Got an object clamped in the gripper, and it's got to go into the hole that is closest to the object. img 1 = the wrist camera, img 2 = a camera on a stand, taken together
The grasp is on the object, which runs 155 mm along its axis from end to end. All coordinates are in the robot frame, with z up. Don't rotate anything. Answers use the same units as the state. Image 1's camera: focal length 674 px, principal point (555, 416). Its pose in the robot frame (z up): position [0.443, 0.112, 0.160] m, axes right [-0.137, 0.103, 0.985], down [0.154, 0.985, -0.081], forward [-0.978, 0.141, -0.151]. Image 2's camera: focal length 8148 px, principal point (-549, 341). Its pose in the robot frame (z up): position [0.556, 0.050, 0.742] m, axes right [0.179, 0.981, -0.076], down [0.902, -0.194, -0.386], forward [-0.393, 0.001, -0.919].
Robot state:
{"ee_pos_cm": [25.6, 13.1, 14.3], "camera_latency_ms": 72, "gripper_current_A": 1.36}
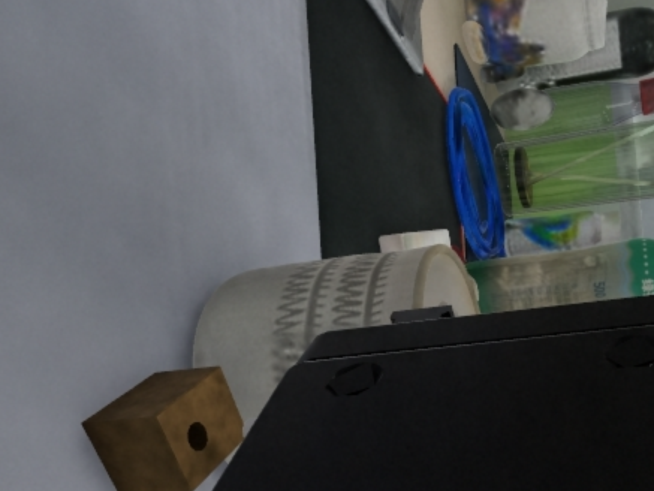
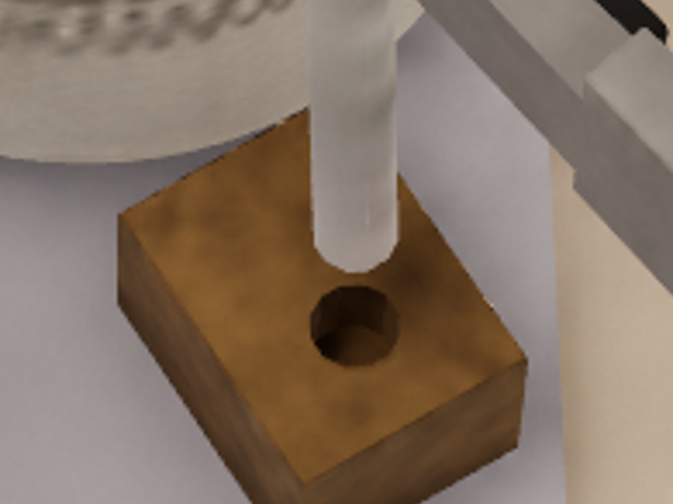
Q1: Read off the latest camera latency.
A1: 72 ms
